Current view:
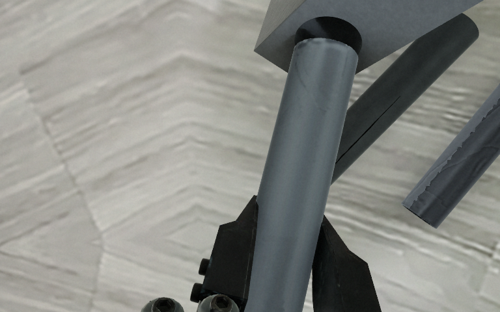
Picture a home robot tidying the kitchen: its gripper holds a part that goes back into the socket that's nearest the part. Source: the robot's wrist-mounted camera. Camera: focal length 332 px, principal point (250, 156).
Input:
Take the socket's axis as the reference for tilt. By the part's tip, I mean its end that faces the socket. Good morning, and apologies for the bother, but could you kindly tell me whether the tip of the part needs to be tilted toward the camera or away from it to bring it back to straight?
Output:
Away

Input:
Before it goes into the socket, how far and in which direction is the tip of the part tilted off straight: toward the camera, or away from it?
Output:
15.7° toward the camera

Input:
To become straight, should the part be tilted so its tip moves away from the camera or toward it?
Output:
It should be tilted so its tip moves away from the camera.

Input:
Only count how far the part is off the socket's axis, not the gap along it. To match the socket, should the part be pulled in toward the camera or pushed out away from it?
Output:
Pulled in

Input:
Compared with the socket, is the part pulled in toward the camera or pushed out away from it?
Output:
Pushed out

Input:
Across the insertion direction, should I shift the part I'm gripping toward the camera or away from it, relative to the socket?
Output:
I should shift it toward the camera.
